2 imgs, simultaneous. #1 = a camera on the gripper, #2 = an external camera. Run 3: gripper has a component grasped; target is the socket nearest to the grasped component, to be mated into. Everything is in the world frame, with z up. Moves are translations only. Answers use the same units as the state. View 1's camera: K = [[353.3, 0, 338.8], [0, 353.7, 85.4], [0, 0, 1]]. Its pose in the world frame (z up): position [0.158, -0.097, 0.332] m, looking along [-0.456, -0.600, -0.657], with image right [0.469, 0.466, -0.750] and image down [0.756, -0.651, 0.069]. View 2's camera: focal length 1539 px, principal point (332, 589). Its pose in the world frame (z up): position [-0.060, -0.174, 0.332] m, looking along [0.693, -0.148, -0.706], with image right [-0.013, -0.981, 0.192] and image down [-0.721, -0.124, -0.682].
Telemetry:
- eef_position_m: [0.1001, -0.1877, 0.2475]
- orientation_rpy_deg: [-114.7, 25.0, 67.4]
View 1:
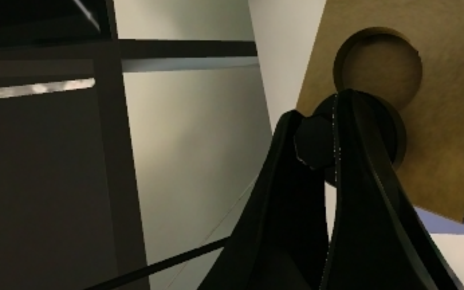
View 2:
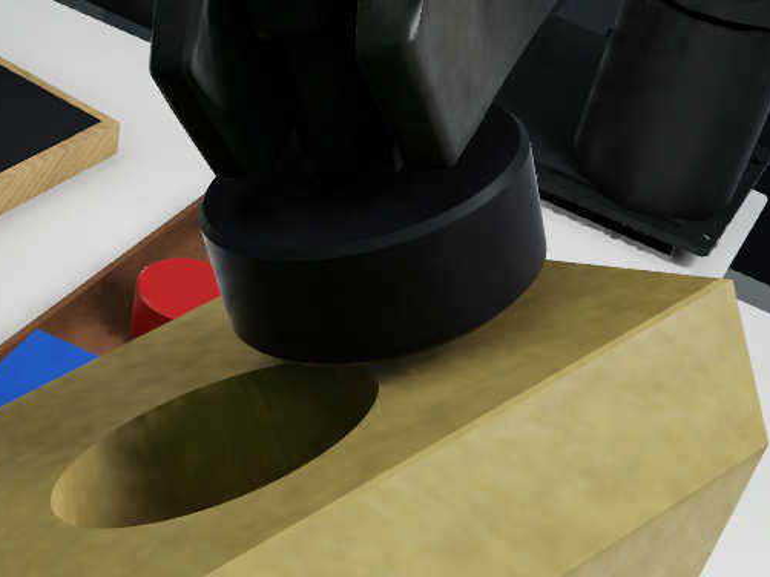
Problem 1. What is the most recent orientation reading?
[-114.7, 25.0, 67.4]
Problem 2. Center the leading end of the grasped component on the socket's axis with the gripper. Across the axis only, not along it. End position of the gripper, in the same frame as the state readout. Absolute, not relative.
[0.0792, -0.1645, 0.2416]
